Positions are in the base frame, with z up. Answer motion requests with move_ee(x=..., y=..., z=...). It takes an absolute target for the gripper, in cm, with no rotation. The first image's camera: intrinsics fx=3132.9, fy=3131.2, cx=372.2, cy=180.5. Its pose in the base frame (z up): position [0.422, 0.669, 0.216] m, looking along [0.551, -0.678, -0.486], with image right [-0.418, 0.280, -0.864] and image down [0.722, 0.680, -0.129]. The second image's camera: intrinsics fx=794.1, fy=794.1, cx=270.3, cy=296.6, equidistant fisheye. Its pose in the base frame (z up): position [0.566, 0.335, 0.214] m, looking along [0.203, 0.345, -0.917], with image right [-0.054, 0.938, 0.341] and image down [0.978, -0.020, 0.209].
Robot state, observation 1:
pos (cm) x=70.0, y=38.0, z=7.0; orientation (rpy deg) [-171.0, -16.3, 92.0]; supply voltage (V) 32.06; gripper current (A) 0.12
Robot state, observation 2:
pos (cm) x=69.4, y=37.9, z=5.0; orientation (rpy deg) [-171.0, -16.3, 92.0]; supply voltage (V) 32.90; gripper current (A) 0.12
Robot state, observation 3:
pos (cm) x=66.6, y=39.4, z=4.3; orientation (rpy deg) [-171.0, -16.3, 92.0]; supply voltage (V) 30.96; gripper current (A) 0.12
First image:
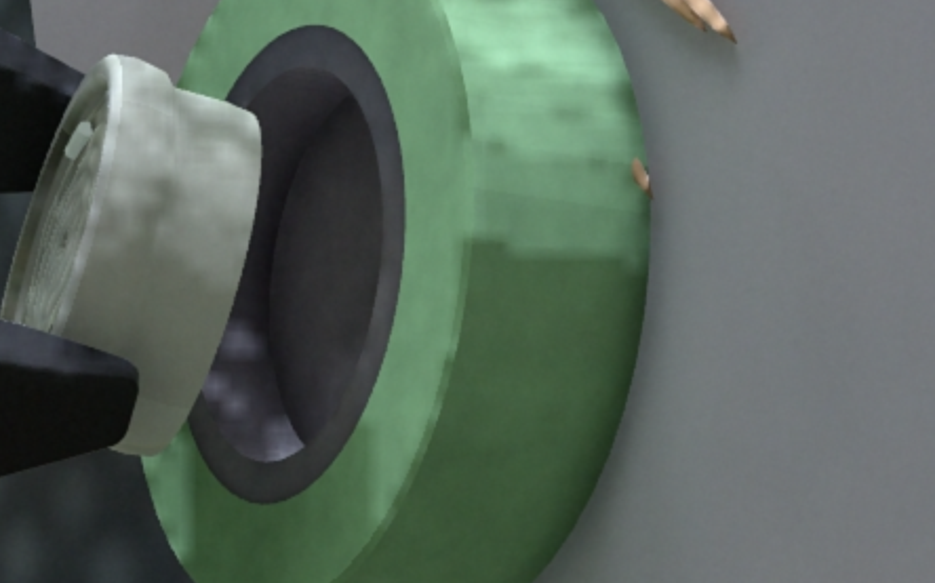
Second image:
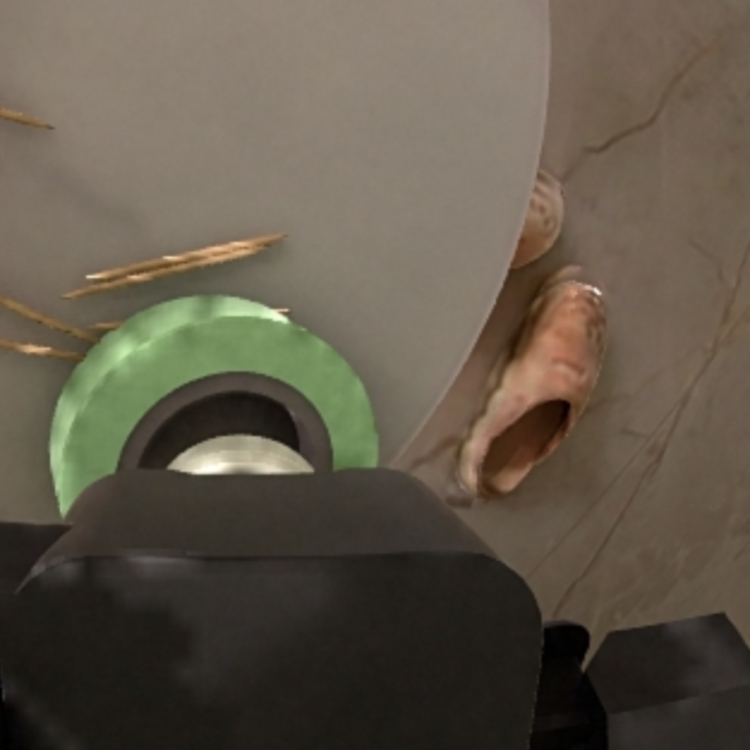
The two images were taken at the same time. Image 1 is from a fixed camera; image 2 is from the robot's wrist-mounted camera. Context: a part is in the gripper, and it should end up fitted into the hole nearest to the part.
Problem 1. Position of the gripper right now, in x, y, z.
x=66.6, y=39.4, z=4.3
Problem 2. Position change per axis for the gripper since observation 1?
x=-3.4, y=1.4, z=-2.7
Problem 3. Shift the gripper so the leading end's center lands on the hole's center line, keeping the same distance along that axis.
move_ee(x=66.1, y=39.4, z=4.3)
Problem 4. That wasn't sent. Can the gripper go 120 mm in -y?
move_ee(x=66.6, y=27.4, z=4.3)
